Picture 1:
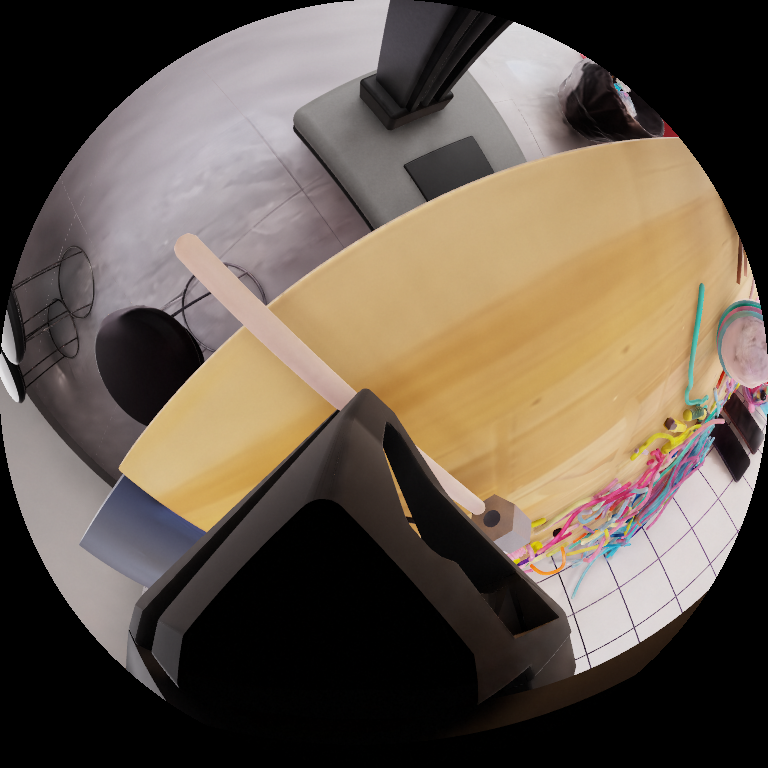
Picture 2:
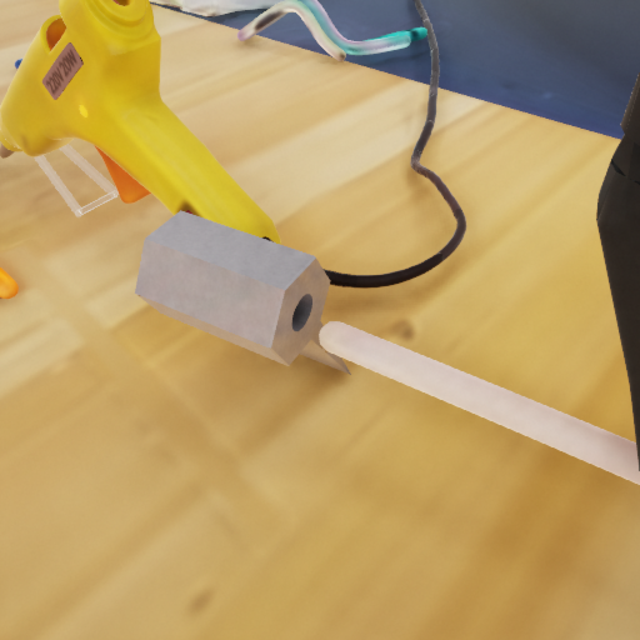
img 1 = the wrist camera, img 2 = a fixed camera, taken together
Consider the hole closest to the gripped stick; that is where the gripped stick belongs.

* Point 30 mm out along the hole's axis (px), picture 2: [418, 356]
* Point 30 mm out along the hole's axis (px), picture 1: [467, 501]
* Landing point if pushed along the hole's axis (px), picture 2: [308, 326]
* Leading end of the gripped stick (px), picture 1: [480, 509]
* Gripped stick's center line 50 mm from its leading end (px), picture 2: [519, 415]
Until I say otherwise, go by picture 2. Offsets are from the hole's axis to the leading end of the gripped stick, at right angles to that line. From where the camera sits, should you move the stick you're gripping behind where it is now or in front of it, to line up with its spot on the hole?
In front
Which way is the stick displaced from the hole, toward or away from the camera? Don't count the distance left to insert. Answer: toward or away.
away
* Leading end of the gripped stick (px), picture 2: [321, 331]
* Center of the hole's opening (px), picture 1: [491, 518]
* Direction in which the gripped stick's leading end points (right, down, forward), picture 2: [-0.86, -0.36, 0.35]
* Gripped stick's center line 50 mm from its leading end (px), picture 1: [428, 468]
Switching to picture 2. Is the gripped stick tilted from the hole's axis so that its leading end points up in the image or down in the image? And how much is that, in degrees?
Up, 1.9°
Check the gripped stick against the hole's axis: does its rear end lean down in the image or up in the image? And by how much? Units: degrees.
Down, 1.9°
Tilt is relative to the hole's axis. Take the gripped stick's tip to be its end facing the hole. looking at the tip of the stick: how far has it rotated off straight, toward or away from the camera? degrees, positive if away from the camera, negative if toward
-1.8°
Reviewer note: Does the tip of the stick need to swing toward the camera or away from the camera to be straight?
The tip needs to swing 1.8° away from the camera.
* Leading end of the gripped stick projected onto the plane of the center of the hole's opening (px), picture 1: [483, 511]
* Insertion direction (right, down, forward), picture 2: [-0.87, -0.33, 0.38]
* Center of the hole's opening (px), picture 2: [302, 312]
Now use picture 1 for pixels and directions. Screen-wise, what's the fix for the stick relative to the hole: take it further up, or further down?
Take it further down on the screen.
